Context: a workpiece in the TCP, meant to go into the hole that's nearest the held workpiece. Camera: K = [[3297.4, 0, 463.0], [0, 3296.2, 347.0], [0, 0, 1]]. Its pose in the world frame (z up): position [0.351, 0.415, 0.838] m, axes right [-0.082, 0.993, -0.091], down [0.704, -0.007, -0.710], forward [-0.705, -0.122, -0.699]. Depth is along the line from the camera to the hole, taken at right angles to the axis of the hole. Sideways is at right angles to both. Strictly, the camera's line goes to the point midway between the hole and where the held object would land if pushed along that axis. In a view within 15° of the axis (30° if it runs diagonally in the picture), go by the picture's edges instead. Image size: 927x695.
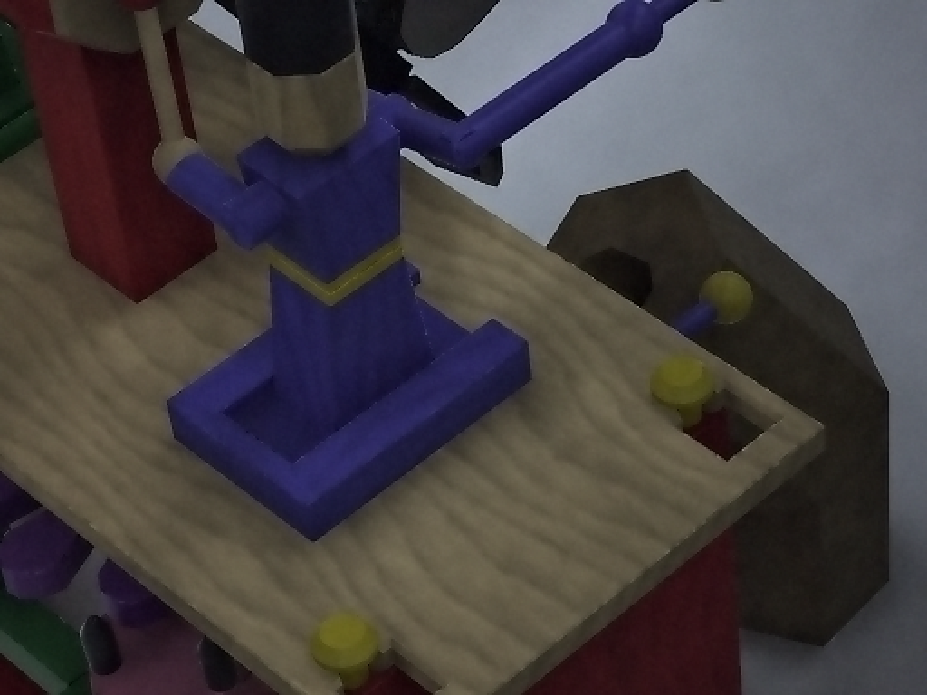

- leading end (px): x=499, y=179
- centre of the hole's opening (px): x=612, y=282
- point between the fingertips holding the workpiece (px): x=387, y=47
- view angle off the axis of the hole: 48.6 degrees
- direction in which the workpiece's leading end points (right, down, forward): [0.69, 0.51, 0.51]
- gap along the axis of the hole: 26 mm
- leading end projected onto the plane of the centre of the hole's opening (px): x=599, y=259
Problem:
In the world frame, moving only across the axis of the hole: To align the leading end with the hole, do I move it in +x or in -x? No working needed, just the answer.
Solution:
+x
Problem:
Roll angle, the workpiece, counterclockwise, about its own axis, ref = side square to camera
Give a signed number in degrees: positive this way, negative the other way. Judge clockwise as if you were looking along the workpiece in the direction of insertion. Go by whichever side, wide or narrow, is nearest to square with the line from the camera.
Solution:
+26.7
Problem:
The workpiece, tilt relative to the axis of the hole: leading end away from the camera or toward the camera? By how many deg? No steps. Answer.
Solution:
toward, 9.2 degrees
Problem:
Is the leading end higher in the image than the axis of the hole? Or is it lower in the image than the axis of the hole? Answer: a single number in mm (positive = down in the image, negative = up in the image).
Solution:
-1
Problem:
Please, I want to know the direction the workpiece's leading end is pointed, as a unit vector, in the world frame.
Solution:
[-0.06, 0.62, -0.78]
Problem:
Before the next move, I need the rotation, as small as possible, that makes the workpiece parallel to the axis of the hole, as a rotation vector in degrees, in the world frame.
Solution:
[-5, 6, 5]
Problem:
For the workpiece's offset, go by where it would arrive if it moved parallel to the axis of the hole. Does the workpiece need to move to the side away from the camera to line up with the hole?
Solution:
No
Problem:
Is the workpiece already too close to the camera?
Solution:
No
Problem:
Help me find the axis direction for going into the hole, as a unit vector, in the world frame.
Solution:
[-0.18, 0.53, -0.83]
